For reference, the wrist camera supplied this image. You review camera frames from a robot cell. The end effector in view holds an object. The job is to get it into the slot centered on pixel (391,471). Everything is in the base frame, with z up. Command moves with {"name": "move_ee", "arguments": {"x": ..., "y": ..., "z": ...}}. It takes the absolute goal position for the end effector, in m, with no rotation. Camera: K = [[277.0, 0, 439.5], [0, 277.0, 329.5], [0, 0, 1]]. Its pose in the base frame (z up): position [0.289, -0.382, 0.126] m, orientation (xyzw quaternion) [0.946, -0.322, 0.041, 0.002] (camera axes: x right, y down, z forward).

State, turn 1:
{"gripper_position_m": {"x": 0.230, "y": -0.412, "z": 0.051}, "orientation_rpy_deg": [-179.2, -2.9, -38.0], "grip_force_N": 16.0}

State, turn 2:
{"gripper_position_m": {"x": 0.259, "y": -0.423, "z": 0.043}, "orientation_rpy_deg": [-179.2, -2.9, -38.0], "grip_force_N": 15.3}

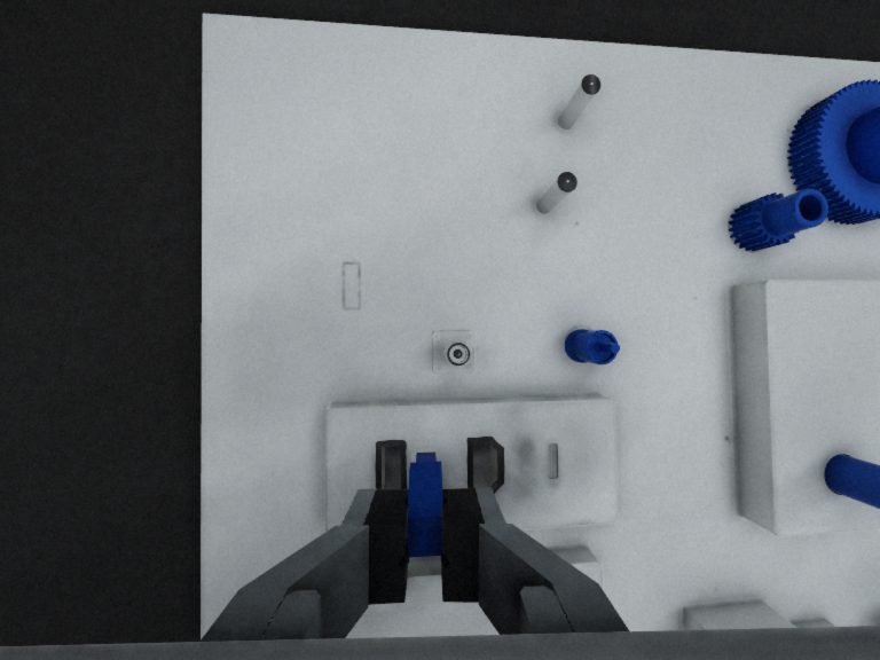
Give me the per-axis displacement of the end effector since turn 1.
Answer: {"x": 0.029, "y": -0.011, "z": -0.008}
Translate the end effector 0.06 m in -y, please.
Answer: {"name": "move_ee", "arguments": {"x": 0.259, "y": -0.483, "z": 0.043}}
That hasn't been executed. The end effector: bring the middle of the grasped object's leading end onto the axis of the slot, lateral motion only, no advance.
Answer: {"name": "move_ee", "arguments": {"x": 0.247, "y": -0.417, "z": 0.043}}
